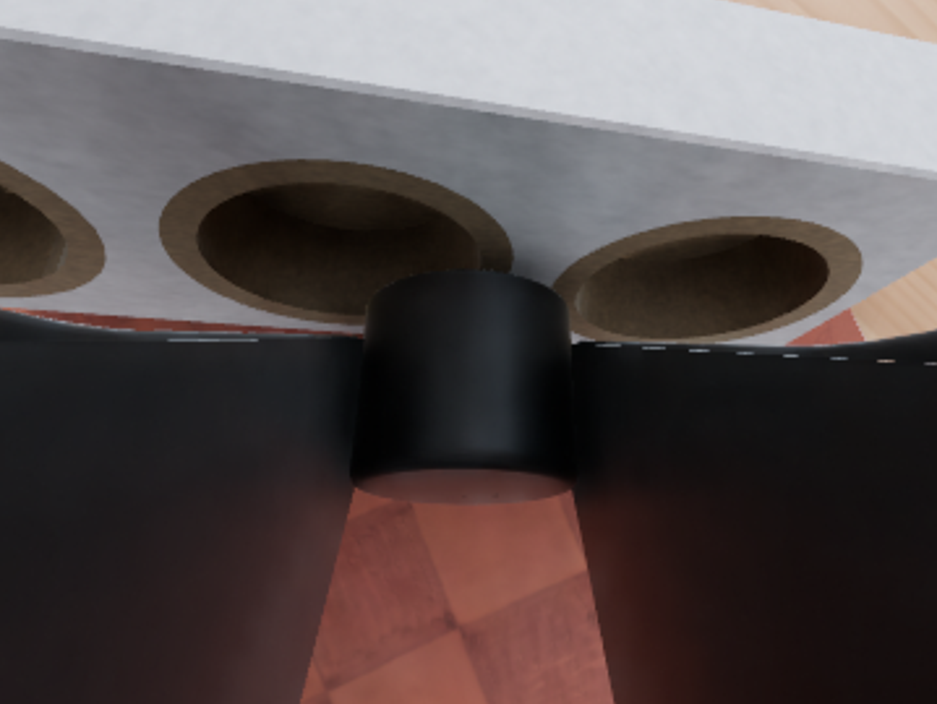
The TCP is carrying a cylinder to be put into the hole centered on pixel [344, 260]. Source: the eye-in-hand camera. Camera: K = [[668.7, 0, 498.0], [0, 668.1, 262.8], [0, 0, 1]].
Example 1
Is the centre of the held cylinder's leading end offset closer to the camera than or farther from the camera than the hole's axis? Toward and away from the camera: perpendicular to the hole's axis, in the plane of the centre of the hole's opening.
farther

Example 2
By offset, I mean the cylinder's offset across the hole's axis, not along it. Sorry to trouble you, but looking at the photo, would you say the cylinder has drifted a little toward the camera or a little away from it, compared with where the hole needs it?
away

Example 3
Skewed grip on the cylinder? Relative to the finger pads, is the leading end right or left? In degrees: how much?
0°

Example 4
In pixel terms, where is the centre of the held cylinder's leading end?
(468, 314)

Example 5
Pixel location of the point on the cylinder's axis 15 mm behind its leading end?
(466, 418)

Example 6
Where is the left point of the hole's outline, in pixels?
(200, 253)

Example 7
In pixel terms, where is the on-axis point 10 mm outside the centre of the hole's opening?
(336, 334)

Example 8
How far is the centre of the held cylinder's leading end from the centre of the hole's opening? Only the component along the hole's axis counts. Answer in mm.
1.8 mm

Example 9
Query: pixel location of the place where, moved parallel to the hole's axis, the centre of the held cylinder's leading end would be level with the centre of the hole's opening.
(468, 303)
